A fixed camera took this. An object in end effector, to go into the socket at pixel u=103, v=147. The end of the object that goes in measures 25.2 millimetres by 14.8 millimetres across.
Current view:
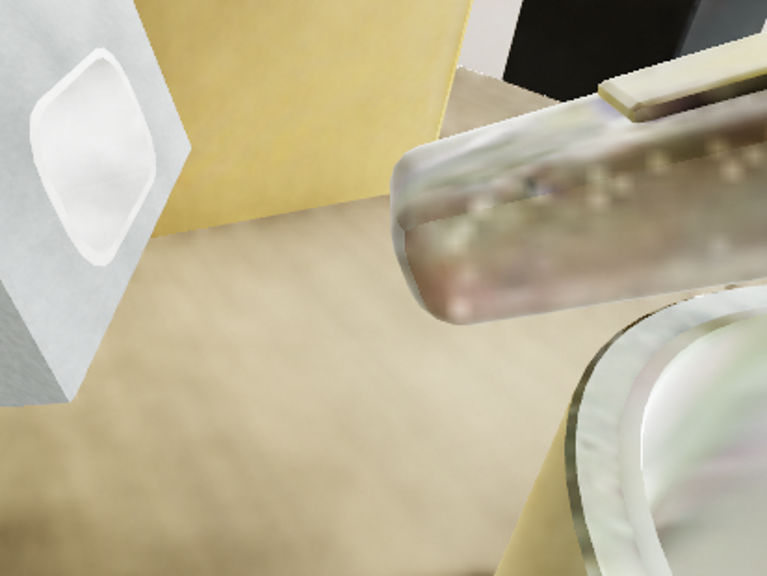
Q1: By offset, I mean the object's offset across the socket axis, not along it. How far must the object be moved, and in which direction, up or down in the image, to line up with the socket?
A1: 18.8 mm up
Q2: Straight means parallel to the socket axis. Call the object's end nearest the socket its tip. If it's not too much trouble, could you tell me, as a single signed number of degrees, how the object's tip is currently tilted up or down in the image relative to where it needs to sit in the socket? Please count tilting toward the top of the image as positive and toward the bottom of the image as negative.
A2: -4°
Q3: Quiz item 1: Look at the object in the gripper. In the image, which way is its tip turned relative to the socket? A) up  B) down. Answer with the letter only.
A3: B
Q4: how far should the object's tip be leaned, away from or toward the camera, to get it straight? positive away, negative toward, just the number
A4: -3°
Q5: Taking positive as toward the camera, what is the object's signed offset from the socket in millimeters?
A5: -7.7 mm
